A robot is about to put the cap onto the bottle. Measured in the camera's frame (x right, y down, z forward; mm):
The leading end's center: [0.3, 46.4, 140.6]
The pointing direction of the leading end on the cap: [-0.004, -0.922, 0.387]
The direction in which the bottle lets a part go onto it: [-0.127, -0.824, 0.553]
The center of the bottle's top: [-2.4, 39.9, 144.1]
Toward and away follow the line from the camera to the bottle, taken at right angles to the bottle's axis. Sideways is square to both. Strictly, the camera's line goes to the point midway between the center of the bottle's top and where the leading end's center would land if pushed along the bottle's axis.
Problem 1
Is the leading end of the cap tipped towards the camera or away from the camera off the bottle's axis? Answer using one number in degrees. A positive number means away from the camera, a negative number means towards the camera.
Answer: -11.0
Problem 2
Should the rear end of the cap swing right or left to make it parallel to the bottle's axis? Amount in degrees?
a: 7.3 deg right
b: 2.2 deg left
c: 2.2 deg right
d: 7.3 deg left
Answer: a
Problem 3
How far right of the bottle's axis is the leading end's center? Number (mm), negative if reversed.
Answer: 1.7
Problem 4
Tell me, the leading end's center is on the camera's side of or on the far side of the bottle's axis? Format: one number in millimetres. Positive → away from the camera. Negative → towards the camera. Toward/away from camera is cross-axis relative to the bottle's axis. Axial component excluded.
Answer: 0.8
